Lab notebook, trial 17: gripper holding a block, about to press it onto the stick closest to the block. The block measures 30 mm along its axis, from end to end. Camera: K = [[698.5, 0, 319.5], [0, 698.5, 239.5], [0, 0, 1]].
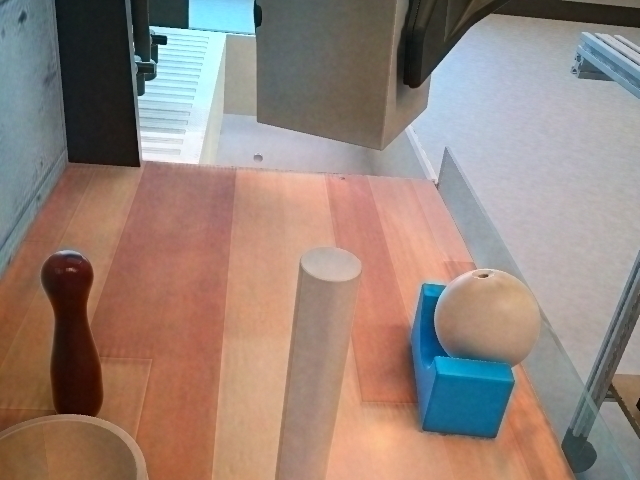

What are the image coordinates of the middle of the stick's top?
(331, 262)
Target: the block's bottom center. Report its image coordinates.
(344, 115)
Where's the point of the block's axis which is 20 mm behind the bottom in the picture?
(351, 21)
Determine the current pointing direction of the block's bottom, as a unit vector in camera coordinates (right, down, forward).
[-0.04, 0.85, 0.52]
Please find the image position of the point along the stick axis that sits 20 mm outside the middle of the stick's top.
(341, 187)
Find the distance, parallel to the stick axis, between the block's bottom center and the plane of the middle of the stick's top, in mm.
35.8 mm
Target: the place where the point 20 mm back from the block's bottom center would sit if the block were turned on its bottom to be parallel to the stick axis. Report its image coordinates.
(357, 21)
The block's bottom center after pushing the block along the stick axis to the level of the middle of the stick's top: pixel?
(326, 255)
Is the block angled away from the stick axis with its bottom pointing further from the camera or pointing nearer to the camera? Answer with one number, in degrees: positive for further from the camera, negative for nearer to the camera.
1
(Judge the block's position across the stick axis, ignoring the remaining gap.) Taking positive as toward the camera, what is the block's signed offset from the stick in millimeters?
-2.6 mm
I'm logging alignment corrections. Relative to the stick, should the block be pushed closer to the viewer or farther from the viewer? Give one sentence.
It should be pushed closer to the viewer.
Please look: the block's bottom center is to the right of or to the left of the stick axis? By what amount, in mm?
left, 1.4 mm
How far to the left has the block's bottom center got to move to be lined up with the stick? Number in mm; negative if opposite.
-1.4
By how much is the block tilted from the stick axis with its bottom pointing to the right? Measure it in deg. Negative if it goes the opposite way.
4
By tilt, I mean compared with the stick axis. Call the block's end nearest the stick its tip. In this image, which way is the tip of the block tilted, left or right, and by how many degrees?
Right, 4 degrees
